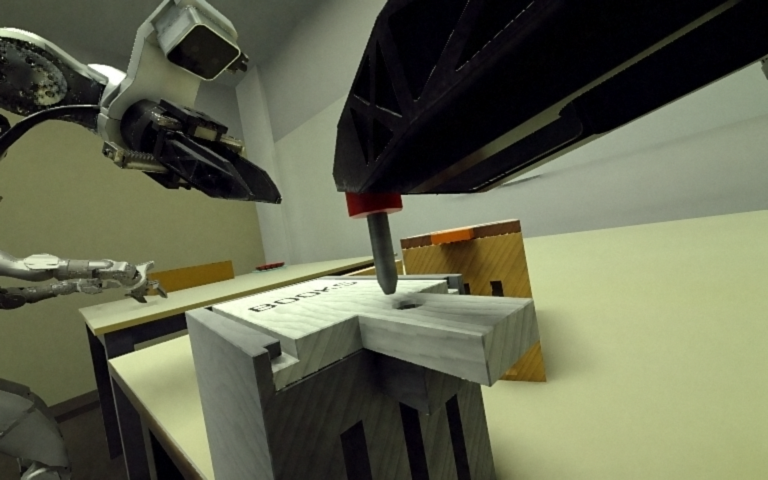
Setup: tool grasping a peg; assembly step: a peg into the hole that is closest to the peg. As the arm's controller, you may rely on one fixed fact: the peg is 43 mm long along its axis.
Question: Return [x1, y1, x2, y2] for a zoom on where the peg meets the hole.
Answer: [340, 180, 480, 320]
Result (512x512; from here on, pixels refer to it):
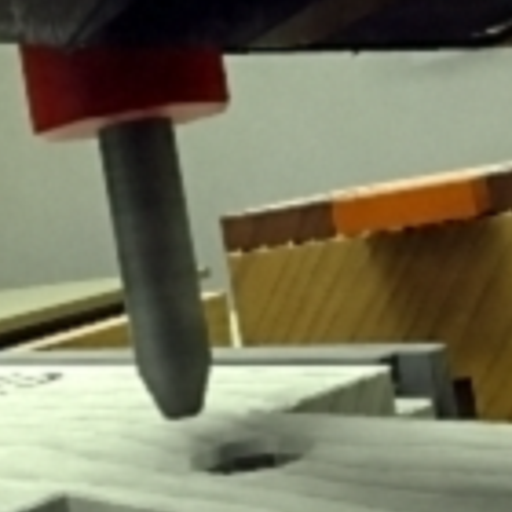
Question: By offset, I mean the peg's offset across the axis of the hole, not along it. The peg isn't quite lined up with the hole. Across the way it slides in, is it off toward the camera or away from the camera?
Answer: away
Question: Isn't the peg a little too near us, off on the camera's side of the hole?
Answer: No
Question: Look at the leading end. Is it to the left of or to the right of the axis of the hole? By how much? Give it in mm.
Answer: 4.6 mm left
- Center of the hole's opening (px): [252, 454]
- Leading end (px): [183, 416]
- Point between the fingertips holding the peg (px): [92, 51]
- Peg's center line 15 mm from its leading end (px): [151, 225]
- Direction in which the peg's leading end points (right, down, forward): [0.17, 0.99, -0.02]
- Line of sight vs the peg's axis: 80°
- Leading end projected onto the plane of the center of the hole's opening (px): [188, 446]
